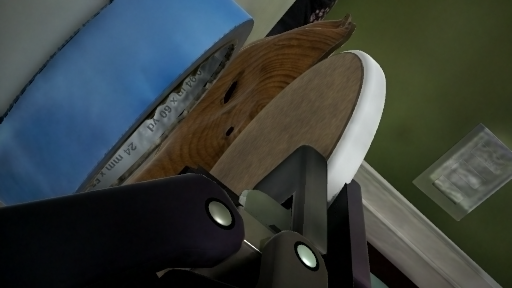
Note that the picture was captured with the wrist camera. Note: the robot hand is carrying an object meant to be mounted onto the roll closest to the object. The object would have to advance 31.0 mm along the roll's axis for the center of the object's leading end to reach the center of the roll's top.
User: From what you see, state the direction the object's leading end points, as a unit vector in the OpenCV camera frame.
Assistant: [-0.75, -0.61, -0.24]
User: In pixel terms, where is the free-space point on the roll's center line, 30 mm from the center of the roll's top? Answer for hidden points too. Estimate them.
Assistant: [225, 191]
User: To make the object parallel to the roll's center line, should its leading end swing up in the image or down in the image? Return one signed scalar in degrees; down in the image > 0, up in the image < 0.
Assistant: -4
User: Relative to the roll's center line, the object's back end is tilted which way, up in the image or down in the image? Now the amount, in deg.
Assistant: up, 4°
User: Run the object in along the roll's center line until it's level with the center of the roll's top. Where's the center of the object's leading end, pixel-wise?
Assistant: [176, 107]
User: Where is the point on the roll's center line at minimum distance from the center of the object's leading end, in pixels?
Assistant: [227, 193]
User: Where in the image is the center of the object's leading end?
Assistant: [248, 172]
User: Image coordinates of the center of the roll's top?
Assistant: [157, 130]
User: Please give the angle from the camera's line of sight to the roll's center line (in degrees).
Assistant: 84°
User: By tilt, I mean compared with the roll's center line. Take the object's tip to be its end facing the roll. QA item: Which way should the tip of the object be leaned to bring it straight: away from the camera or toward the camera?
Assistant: The tip should be leaned 11° away from the camera.
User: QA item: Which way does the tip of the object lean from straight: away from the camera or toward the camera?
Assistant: The tip leans 11° toward the camera.
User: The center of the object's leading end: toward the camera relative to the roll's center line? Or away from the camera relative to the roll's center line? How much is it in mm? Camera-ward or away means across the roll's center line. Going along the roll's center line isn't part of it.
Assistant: Can't tell exactly from this view: somewhere between 14.0 mm toward and 2.0 mm toward. A closer look or another angle would help.
